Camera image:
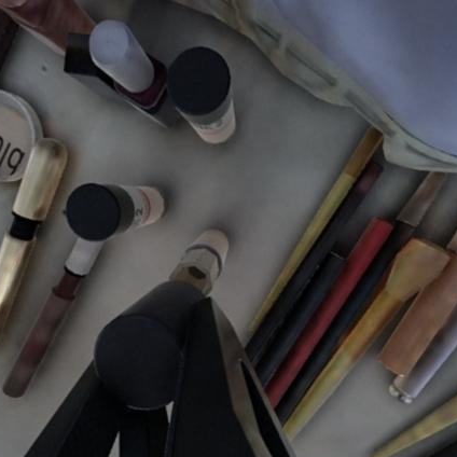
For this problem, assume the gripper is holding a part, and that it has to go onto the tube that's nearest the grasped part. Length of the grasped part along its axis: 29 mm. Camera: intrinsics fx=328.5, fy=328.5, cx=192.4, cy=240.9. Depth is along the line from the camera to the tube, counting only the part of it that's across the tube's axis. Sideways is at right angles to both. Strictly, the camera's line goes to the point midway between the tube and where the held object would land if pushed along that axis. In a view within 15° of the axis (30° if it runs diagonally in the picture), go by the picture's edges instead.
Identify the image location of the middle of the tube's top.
x=190, y=283
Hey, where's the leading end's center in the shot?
x=177, y=313
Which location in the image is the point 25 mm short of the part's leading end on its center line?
x=145, y=354
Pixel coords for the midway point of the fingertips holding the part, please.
x=173, y=330
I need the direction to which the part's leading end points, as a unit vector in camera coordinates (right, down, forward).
[0.20, -0.11, 0.97]
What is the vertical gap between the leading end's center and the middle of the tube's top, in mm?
17 mm
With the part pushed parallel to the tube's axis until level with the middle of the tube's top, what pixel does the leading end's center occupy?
x=188, y=294
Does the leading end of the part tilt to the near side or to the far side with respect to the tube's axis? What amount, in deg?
far side, 1°
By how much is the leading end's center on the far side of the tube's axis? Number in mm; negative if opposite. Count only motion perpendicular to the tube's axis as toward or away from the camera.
3
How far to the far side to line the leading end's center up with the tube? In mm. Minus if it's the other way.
-3
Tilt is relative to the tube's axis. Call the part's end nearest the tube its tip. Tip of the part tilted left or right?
Right
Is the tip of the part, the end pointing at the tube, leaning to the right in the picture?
Yes
